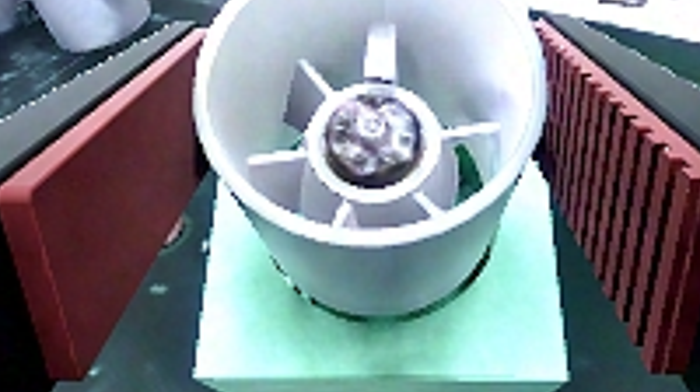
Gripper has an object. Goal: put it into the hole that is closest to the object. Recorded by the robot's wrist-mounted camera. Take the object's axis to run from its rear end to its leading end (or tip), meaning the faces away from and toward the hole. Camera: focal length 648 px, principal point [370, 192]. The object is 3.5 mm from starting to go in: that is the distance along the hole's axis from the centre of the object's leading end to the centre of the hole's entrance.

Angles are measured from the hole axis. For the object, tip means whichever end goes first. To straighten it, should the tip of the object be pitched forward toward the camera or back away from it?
The tip should be pitched forward toward the camera.
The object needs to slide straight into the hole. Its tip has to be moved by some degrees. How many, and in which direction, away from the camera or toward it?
3 degrees, toward the camera.
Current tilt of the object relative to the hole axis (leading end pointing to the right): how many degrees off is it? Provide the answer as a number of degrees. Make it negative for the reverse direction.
-1
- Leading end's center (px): [377, 199]
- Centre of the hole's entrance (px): [380, 206]
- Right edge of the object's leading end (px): [493, 187]
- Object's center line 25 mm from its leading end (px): [374, 155]
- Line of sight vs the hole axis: 24 degrees
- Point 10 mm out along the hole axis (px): [378, 189]
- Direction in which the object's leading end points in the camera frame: [0.03, 0.37, 0.93]
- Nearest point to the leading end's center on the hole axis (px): [379, 201]
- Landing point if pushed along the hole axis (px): [377, 205]
